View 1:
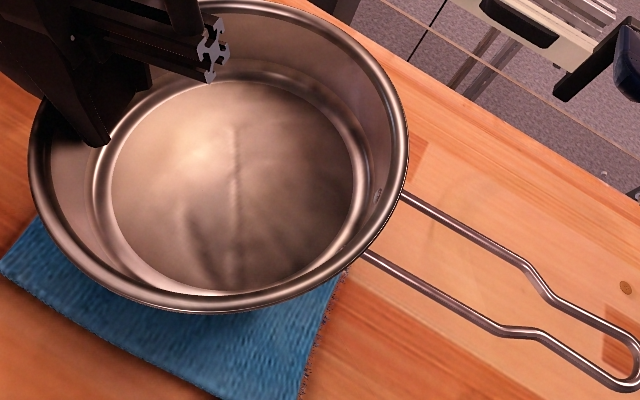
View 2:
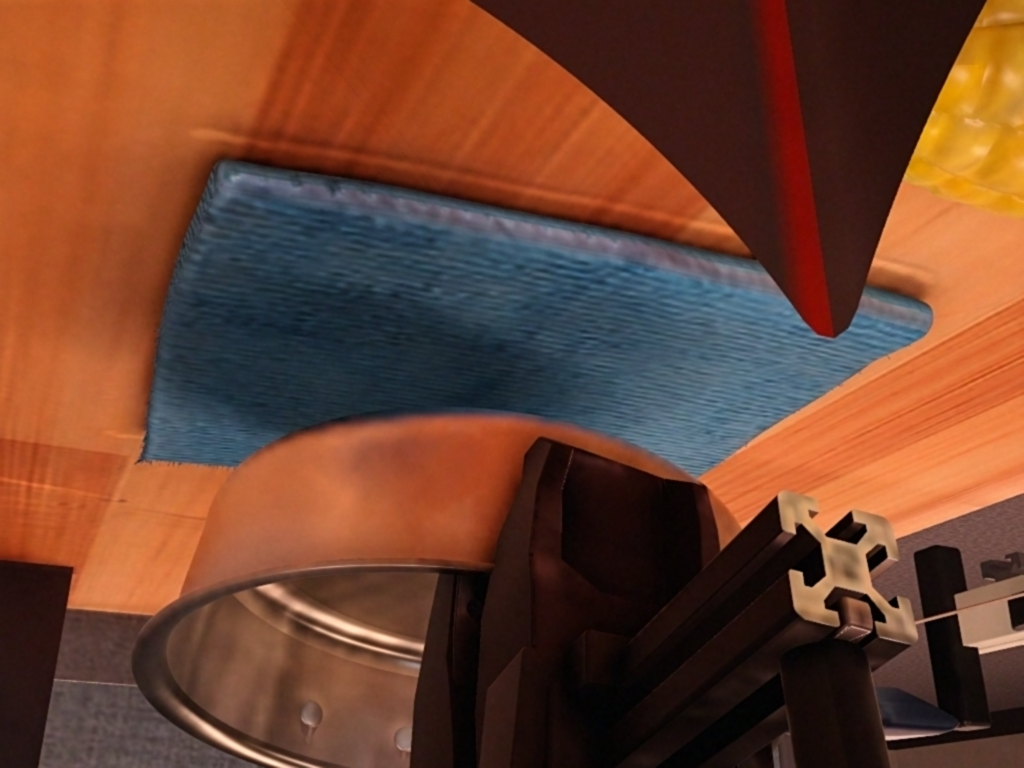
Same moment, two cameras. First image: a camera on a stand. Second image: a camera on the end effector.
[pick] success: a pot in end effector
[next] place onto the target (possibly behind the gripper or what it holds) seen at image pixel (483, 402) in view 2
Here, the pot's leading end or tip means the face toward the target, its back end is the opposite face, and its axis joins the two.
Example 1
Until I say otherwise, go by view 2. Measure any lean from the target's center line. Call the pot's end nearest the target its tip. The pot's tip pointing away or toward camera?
away

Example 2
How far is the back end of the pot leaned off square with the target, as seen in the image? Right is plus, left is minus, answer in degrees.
-5°

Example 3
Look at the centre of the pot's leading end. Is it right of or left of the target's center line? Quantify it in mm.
0.1 mm left
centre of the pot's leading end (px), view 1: (236, 175)
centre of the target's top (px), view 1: (224, 212)
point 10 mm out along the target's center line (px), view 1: (226, 199)
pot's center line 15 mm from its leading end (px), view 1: (231, 150)
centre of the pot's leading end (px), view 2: (481, 550)
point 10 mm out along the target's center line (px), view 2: (482, 454)
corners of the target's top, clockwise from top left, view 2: (174, 169), (946, 323), (638, 519), (137, 461)
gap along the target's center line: 26.9 mm
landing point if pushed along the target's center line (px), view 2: (482, 405)
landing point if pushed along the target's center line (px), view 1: (226, 212)

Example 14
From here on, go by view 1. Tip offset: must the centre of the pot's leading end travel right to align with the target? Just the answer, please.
no
